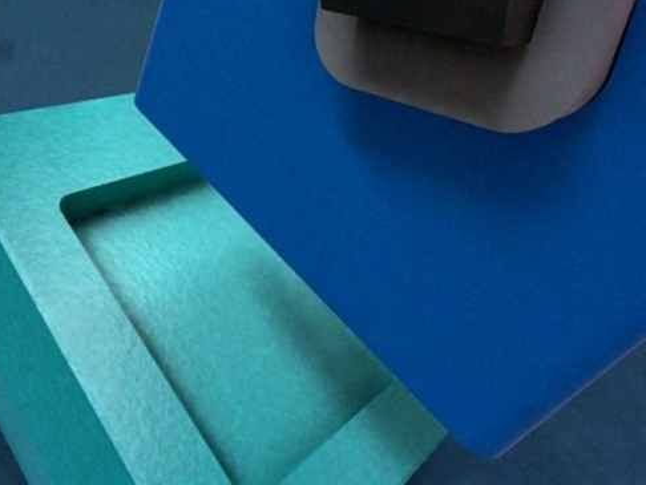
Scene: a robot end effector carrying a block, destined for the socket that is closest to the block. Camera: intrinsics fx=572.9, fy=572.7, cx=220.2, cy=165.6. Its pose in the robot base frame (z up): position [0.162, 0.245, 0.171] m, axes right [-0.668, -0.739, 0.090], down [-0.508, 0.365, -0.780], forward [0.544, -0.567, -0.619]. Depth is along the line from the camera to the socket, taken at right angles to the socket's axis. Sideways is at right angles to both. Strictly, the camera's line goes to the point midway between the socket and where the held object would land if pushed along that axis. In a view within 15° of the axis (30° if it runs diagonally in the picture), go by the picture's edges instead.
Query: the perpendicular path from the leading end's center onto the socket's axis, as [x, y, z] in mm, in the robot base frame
[8.9, -2.3, 2.2]
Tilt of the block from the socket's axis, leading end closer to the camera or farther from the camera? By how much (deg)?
closer, 3°
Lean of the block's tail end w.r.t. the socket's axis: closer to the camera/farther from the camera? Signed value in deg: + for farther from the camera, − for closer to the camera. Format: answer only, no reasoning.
3
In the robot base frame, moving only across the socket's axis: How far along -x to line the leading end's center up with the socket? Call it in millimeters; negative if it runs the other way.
-8.9
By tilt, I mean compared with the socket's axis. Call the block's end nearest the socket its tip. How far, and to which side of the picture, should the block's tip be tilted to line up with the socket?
8° to the left
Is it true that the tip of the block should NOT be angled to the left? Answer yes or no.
no
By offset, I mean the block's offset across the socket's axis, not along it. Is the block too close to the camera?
Yes.
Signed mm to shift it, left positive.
8.5 mm
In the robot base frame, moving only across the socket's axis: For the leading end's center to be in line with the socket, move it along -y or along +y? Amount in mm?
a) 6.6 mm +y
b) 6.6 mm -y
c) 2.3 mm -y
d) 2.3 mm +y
c
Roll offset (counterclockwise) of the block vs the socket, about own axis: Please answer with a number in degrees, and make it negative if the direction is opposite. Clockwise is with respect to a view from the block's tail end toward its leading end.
-1
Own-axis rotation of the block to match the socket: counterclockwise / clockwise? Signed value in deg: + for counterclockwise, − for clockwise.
1
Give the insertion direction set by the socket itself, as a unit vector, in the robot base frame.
[0.27, 0.17, -0.95]
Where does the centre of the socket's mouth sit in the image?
x=262, y=272
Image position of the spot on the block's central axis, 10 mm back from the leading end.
x=431, y=137
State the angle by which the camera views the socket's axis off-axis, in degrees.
44°
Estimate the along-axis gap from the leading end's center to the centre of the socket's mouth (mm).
40.0 mm
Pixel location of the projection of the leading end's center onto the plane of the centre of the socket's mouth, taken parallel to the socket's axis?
x=283, y=310
